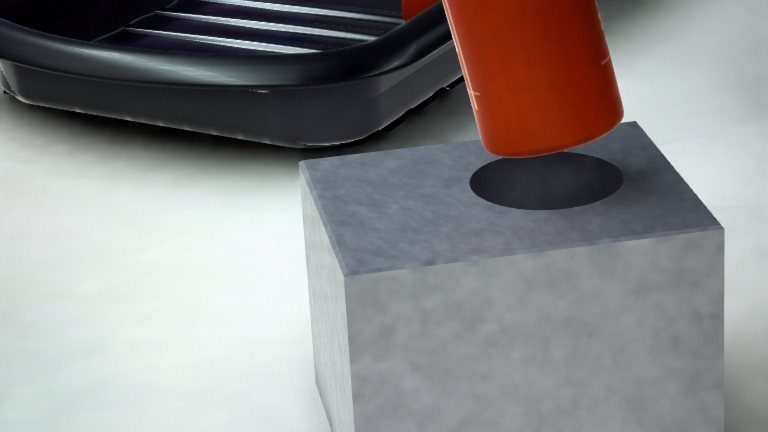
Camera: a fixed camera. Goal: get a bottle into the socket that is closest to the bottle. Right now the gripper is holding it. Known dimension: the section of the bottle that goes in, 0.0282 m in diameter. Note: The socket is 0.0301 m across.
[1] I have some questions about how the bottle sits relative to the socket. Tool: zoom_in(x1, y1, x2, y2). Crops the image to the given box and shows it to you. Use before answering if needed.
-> zoom_in(390, 0, 740, 350)
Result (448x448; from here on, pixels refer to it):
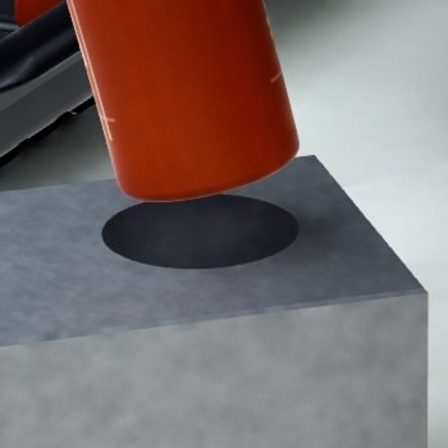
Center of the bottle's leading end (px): [213, 175]
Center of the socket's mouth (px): [200, 230]
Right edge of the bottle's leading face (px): [302, 152]
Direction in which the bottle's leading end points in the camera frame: [0.27, 0.92, 0.28]
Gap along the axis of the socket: 9.2 mm
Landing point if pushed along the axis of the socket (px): [214, 231]
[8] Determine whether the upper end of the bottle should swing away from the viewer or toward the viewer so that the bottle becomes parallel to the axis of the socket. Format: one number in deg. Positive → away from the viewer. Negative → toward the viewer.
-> -5.4
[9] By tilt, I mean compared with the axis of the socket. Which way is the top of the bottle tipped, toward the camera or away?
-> away
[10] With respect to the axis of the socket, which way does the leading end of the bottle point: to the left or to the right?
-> Right
